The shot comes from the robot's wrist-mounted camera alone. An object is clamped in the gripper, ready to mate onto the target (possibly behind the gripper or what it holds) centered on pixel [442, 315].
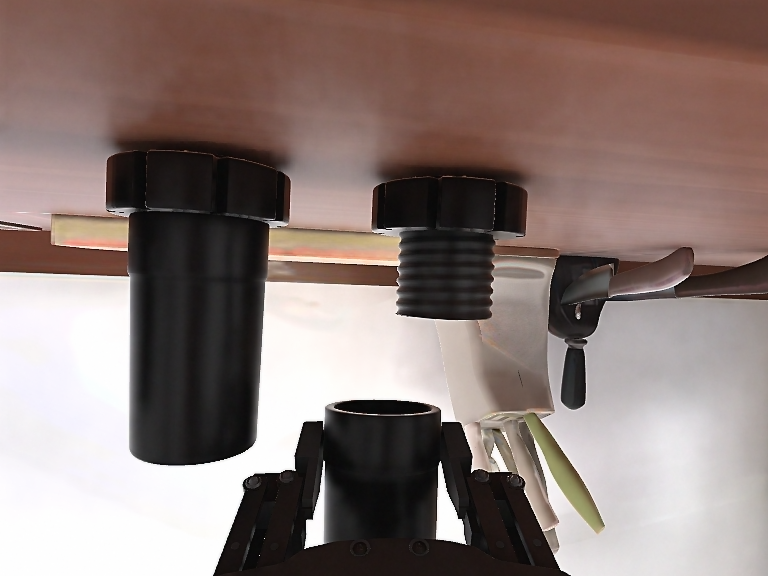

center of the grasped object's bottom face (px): (382, 406)
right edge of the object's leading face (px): (441, 408)
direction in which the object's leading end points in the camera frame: [0.02, -0.99, 0.10]
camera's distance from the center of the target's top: 17.8 cm
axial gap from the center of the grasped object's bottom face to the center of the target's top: 0.0350 m
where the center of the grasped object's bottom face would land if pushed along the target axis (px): (387, 313)

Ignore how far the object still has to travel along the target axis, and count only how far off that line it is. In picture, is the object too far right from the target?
No

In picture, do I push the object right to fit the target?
Yes

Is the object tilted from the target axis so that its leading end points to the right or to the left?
left

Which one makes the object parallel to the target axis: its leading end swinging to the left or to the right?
right

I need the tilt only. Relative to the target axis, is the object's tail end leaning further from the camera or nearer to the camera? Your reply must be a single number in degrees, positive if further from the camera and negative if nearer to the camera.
-8

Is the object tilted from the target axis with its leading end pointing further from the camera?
yes
